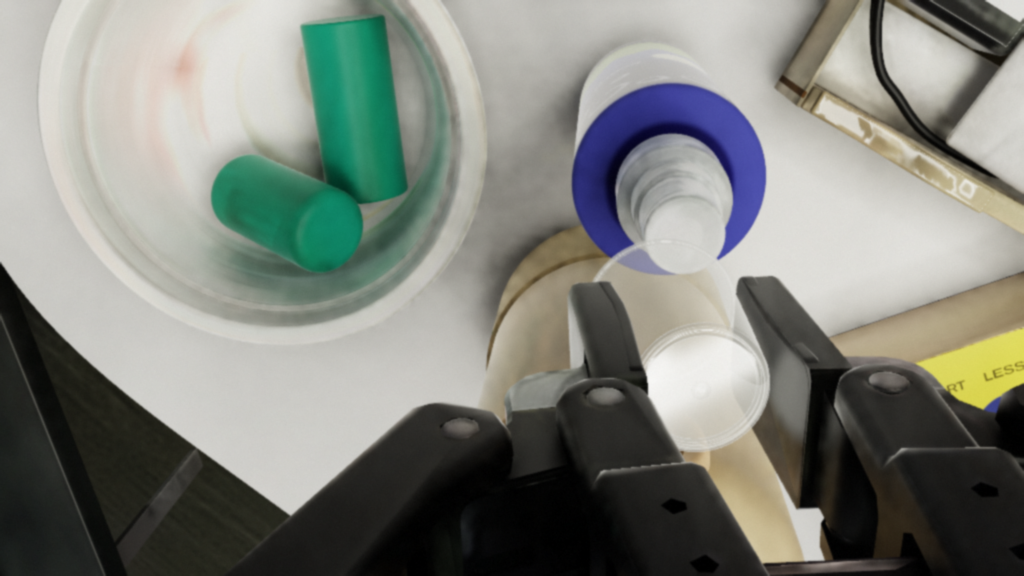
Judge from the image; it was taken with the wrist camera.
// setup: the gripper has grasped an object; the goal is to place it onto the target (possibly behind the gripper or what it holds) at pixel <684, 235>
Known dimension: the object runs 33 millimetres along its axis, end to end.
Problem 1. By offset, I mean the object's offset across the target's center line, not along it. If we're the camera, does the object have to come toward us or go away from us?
toward us
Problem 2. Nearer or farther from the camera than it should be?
farther
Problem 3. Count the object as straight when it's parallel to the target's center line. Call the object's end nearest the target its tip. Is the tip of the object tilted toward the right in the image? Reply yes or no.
no
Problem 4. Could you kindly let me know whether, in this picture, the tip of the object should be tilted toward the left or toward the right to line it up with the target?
The tip should be tilted toward the right.
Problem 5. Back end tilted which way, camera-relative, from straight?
Away from the camera.
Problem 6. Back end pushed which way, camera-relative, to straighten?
Toward the camera.
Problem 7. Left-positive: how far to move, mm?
-8 mm
